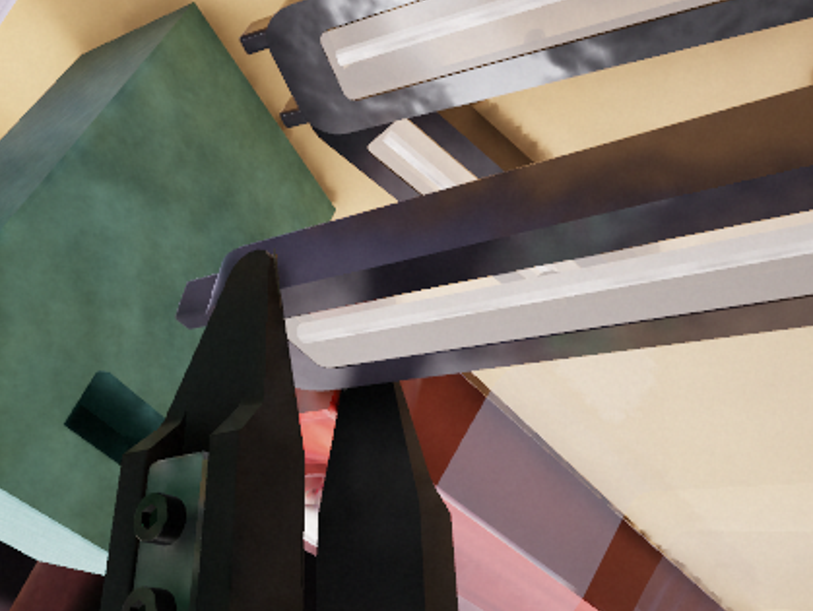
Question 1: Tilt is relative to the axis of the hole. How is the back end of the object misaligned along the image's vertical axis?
Tilted up

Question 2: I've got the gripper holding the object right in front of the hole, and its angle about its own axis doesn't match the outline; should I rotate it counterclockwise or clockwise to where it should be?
Rotate it 7° clockwise.

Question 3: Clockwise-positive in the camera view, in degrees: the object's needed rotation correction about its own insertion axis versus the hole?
7°

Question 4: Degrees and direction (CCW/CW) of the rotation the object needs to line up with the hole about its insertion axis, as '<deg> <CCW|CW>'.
7 CW

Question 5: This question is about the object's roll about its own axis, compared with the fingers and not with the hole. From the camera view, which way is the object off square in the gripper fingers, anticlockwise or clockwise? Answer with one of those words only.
clockwise

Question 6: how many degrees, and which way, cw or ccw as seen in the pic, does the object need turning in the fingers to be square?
8° ccw

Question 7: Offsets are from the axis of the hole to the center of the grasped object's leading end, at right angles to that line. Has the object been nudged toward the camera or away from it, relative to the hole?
Toward it

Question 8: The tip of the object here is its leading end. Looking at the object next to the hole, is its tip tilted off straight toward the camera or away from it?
Its tip is tilted off toward the camera.

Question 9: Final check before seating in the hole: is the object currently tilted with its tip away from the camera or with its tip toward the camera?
It is tilted with its tip 2° toward the camera.

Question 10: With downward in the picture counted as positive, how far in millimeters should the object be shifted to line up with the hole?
+20 mm
